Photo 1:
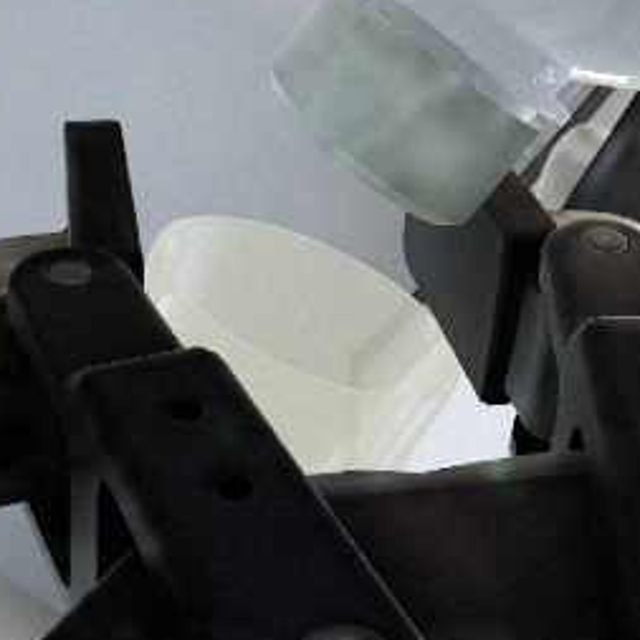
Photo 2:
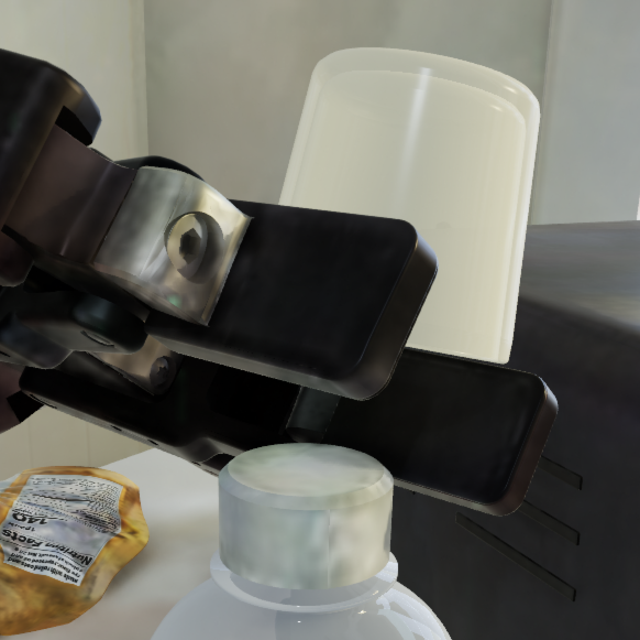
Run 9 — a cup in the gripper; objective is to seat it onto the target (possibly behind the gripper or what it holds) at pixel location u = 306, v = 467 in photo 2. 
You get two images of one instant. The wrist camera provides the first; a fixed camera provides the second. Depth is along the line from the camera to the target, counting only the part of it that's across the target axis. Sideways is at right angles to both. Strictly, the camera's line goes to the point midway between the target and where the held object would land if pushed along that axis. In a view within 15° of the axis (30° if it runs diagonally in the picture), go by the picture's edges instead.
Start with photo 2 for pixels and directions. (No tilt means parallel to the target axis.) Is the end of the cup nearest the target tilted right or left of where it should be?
left
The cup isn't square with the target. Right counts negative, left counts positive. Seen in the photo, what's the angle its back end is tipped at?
-8.6°
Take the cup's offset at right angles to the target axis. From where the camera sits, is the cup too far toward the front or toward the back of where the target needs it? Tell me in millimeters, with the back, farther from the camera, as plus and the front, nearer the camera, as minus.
+4.5 mm
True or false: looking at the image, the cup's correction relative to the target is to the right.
False
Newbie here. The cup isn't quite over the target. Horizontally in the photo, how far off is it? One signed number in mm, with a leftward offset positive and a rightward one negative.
-10.5 mm
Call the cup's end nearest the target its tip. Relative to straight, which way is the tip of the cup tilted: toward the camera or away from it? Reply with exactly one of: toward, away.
toward
